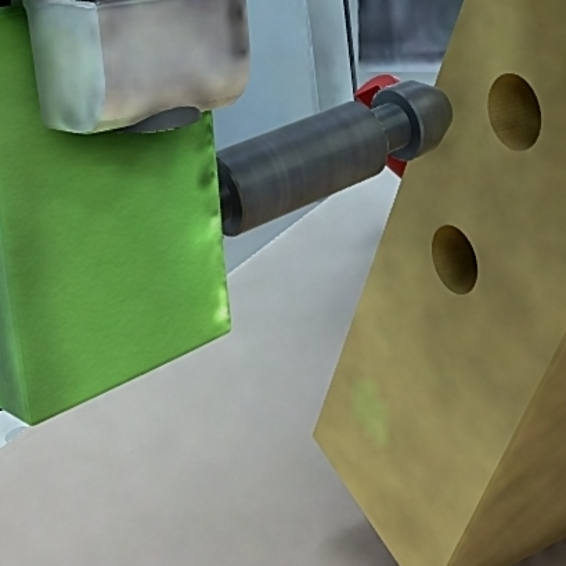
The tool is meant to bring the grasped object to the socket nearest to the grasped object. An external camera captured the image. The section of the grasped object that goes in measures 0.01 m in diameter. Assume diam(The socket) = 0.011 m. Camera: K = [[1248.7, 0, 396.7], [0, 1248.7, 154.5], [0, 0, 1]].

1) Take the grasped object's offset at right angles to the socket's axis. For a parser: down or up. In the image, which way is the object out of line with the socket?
up
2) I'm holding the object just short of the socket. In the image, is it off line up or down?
up
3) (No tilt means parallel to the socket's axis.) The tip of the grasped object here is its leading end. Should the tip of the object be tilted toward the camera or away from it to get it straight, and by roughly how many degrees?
Toward the camera, 5°
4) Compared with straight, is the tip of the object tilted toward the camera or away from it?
The tip is tilted 5° away from the camera.
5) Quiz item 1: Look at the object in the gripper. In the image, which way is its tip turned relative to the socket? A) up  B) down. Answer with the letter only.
A
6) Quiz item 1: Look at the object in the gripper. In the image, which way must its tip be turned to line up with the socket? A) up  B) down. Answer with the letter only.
B
